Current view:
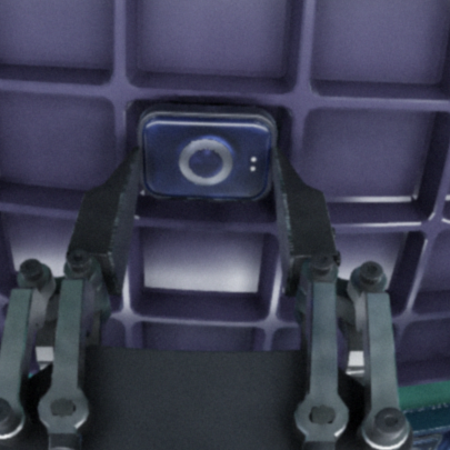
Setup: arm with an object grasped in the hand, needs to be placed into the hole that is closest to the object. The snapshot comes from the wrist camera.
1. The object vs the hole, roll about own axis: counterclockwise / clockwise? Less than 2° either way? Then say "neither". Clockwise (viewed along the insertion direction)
neither

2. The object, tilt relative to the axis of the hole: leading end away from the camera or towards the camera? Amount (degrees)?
towards, 4°

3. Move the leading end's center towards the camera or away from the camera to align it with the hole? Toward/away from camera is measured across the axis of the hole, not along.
away

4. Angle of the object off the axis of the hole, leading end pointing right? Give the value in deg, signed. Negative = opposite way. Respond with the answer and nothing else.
0

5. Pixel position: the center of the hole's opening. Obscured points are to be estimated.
(206, 166)

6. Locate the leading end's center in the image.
(206, 149)

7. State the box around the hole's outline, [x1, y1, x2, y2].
[124, 98, 295, 225]

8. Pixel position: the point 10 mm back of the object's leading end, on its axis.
(205, 162)

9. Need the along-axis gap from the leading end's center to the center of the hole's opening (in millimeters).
9.5 mm

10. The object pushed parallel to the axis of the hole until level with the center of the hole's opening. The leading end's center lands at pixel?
(207, 139)
